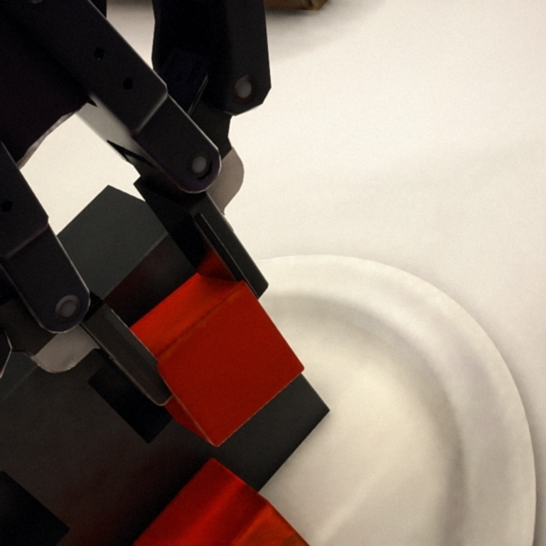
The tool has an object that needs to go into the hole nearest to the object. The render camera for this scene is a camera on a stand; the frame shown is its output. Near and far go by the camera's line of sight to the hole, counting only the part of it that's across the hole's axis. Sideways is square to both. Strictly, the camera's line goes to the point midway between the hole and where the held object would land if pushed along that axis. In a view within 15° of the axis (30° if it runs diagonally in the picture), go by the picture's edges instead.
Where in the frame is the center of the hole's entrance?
[157, 372]
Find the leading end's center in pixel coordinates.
[188, 345]
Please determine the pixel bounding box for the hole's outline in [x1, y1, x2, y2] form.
[86, 298, 222, 444]
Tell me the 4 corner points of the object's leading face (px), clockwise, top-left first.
[113, 340], [200, 268], [258, 350], [176, 422]
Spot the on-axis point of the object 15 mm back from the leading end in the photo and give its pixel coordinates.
[209, 355]
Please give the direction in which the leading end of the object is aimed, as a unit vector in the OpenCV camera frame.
[-0.42, -0.09, 0.90]
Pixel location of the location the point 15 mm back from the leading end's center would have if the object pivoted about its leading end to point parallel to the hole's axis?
[219, 365]
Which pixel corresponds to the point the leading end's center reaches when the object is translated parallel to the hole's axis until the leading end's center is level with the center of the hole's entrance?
[166, 331]
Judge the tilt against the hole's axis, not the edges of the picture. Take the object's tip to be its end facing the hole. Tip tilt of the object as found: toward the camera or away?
As found, the tip is tilted 15° away from the camera.
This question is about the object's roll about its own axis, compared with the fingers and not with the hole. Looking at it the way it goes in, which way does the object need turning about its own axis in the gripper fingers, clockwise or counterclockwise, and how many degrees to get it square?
7° counterclockwise
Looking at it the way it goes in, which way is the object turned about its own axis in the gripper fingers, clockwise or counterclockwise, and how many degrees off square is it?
7° clockwise
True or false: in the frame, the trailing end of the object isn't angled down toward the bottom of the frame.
True
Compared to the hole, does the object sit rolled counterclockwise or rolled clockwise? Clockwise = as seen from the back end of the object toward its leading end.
clockwise
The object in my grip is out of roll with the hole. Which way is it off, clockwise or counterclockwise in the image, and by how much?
Clockwise, by 7°.
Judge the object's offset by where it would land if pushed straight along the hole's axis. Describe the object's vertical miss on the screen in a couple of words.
Too far up
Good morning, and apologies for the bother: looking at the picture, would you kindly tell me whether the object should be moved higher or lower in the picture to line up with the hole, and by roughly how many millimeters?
Lower, by 10 mm
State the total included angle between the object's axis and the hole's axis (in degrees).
15
